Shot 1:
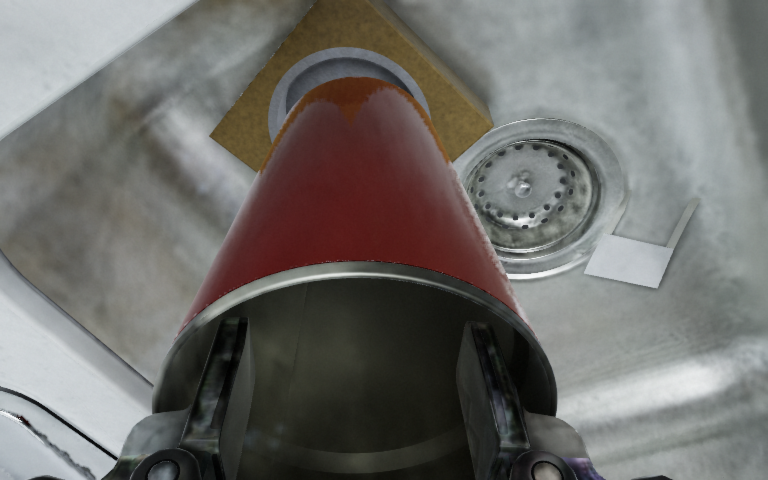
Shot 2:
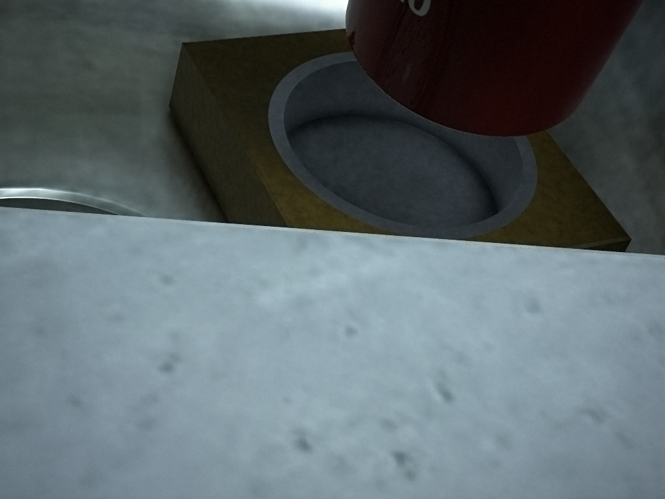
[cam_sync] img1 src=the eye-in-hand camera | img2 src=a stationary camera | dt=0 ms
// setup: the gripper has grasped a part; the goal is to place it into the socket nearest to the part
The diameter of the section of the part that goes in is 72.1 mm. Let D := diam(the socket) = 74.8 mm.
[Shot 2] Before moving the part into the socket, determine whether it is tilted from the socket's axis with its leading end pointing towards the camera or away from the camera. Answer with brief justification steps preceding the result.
Leading end at x=466, y=49
10 mm back along its center line: x=477, y=21
If it were straight, that would be at x=477, y=20
The difference has a component of 1.7 px towards the camera
At about 2.0 px/mm, that's 1.7 / 2.0 = 0.8 mm
Its back end leans asin(0.8 / 10) = 5° that way, so its leading end points away from the camera
=> Away
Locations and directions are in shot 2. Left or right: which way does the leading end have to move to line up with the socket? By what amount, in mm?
Left, 7.4 mm
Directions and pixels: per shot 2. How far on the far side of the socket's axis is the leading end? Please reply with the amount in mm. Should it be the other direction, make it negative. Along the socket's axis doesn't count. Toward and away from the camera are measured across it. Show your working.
Shot 2: leading end at x=466, y=49, socket at x=404, y=139
Shot 1: leading end at x=358, y=154, socket at x=349, y=130
Let g be the gap along the axis, d the offset away from shot 2's camera, and s the offset to the right in shot 2
s ≈ 7.4 mm
In shot 2 it looks 28.9 mm out along the axis: 0.79 g + 0.61 d - 0.01 s = 28.9
In shot 1 it looks 6.1 mm across the axis (right is positive): -0.94 d - 0.35 s = 6.1
Solving: g = 43.8 mm, d = -9.2 mm
=> -9.2
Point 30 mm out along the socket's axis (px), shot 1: x=343, y=156
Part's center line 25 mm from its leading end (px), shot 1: x=358, y=180
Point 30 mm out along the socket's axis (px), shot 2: x=433, y=61
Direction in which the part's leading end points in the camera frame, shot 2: [-0.23, 0.63, 0.74]
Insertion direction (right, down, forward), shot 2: [-0.24, 0.69, 0.68]
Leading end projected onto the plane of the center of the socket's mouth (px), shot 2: x=421, y=165
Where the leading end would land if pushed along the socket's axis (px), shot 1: x=365, y=115
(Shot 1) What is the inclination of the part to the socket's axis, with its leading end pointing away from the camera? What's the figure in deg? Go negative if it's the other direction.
2
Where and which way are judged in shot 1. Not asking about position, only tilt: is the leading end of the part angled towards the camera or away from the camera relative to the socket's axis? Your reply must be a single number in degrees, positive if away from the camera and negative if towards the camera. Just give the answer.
2
